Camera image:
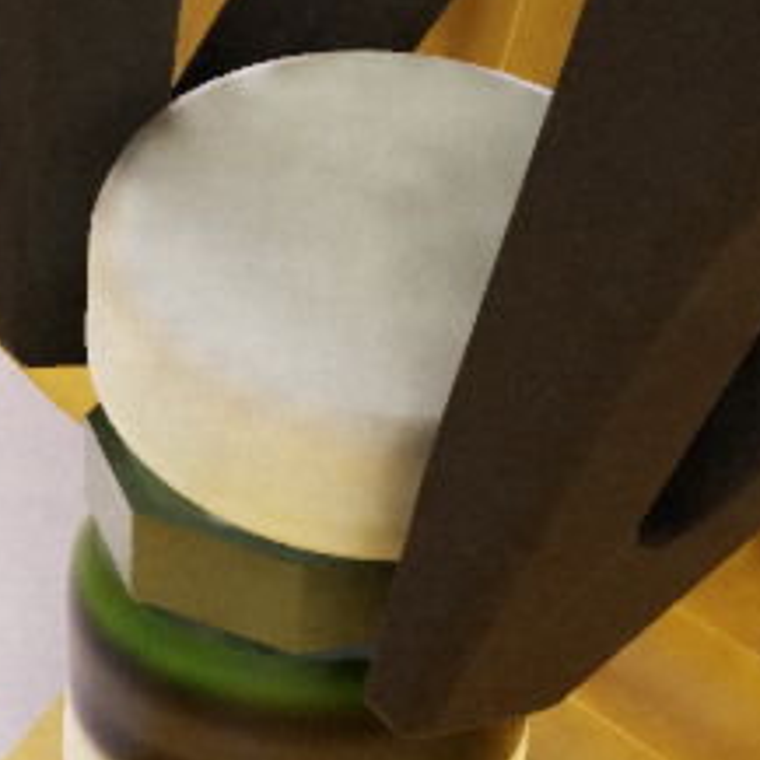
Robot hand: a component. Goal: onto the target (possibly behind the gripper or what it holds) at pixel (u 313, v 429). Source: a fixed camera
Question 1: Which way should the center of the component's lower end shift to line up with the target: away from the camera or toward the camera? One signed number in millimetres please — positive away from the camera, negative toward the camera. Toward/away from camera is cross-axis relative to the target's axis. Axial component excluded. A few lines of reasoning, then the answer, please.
Leading end at (377, 345), target at (313, 429)
Gap along the axis ≈ 7.9 mm
Pushed straight on, it lands at (369, 462)
Its miss has a component of 29.7 px toward the camera
Scale that way ≈ 9.32 px/mm
Offset = 29.7 / 9.32 = 3.2 mm
Final answer: 3.2
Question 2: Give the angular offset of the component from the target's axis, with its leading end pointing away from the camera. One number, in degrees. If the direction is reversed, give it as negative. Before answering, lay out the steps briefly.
Leading end at (377, 345)
10 mm back along its center line: (396, 208)
If it were straight, that would be at (388, 185)
The difference has a component of 18.4 px toward the camera
At about 8.51 px/mm, that's 18.4 / 8.51 = 2.2 mm
Its top leans asin(2.2 / 10) = 13° that way, so its leading end points away from the camera
Final answer: 13
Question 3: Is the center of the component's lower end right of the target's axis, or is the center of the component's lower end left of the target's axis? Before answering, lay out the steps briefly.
Leading end at (377, 345), target at (313, 429)
Gap along the axis ≈ 7.9 mm
Pushed straight on, it lands at (369, 462)
Its miss has a component of 57.5 px right
Scale that way ≈ 17.05 px/mm
Offset = 57.5 / 17.05 = 3.4 mm
Final answer: Right
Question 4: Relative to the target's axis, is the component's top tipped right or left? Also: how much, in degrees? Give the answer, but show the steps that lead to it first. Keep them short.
Leading end at (377, 345)
10 mm back along its center line: (396, 208)
If it were straight, that would be at (388, 185)
The difference has a component of 9.5 px right
At about 18.8 px/mm, that's 9.5 / 18.8 = 0.5 mm
Its top leans asin(0.5 / 10) = 3° that way, so its leading end points left
Final answer: Right, 3 deg
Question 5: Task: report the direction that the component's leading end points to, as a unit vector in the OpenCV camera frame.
[-0.04, 0.70, 0.72]
